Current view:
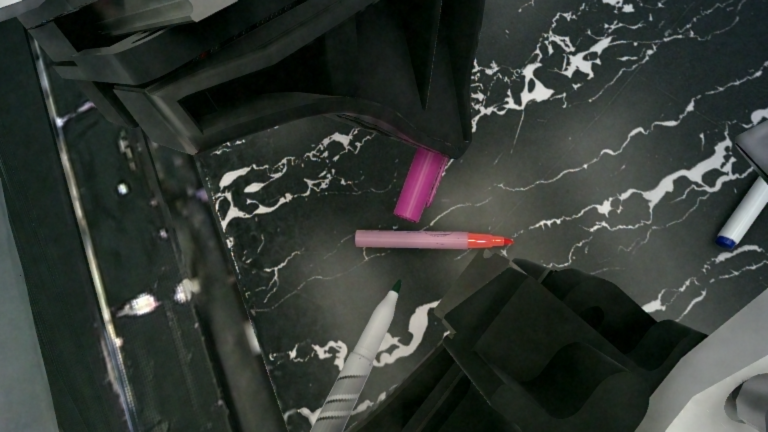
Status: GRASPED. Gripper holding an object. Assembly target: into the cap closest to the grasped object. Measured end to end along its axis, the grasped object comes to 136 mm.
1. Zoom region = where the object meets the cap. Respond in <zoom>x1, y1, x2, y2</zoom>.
<zoom>320, 180, 480, 340</zoom>
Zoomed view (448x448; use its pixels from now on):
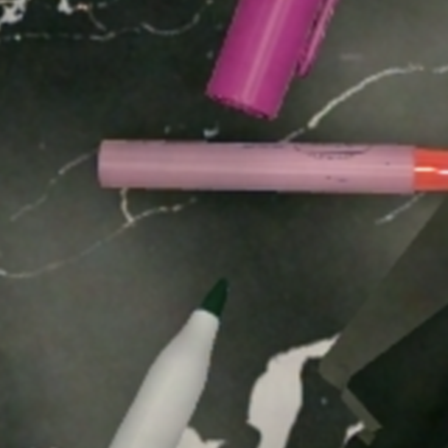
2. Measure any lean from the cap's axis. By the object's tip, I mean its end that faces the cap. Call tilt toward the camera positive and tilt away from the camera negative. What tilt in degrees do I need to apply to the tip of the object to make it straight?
+27.0°
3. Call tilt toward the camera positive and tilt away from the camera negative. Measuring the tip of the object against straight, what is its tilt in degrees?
-27.0°
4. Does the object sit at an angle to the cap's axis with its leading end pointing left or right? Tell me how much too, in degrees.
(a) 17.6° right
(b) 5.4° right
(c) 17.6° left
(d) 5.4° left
b
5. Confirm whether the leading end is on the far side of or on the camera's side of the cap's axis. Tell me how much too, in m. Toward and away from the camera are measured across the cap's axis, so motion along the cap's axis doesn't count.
Hard to tell from this view: probably between 0.0020 m to the camera's side and 0.0180 m to the far side. I'd look again from closer, or from another side.
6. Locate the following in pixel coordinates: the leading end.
[225, 278]
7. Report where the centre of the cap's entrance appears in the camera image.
[239, 106]
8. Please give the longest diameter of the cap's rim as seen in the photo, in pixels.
63 px
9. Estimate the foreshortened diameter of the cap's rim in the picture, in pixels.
5 px
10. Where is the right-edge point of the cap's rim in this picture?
[269, 117]
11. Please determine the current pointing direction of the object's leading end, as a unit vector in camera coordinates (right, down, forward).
[0.43, -0.75, 0.50]
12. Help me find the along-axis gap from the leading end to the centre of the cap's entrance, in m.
0.0245 m
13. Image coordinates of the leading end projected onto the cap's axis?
[179, 264]
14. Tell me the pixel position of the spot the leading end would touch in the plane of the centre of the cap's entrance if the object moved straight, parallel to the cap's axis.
[283, 127]
